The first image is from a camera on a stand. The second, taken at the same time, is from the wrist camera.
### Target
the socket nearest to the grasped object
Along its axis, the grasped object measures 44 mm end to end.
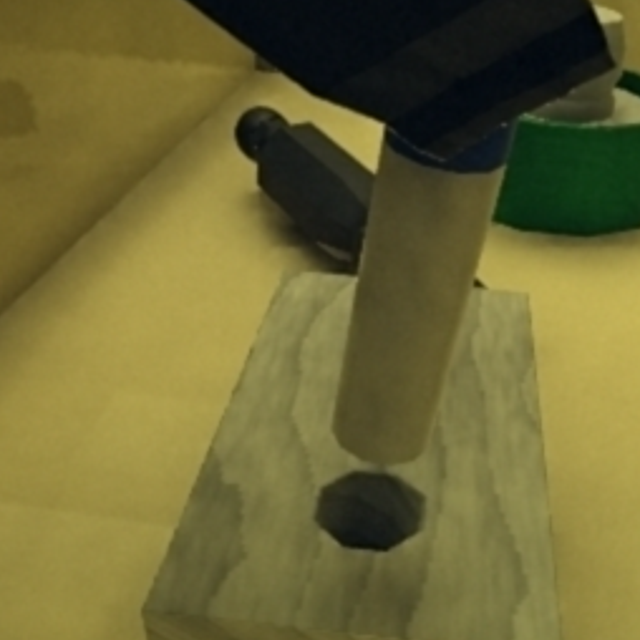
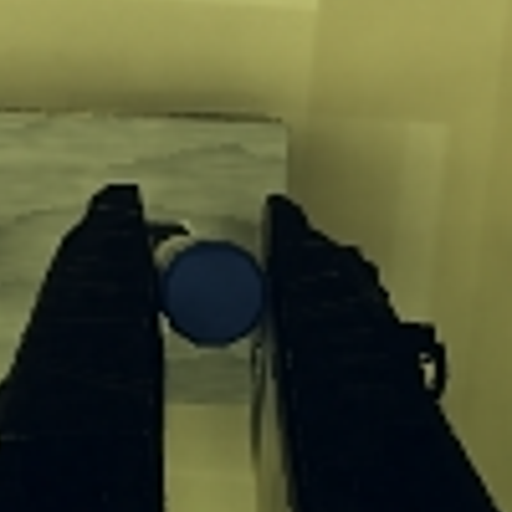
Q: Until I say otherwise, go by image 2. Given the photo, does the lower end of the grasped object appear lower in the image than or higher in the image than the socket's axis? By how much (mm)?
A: Higher, 0.6 mm
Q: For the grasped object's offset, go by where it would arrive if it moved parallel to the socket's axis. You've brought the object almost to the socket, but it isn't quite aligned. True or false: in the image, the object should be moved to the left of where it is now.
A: True
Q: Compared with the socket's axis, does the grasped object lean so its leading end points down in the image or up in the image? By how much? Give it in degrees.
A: Down, 6.9°
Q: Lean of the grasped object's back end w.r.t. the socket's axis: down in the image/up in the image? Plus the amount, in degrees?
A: Up, 6.9°
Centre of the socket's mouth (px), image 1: x=370, y=507
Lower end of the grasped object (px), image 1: x=380, y=432
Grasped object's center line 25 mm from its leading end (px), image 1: x=439, y=172
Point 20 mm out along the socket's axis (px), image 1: x=380, y=338
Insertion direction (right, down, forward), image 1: [-0.06, 0.83, 0.56]
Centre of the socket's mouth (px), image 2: x=162, y=263
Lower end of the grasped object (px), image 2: x=185, y=273
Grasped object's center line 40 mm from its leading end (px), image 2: x=210, y=290
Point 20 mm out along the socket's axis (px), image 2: x=163, y=290
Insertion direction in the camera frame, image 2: [0.05, -0.10, 0.99]
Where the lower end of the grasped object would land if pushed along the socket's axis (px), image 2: x=183, y=258
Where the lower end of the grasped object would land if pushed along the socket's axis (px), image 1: x=374, y=526
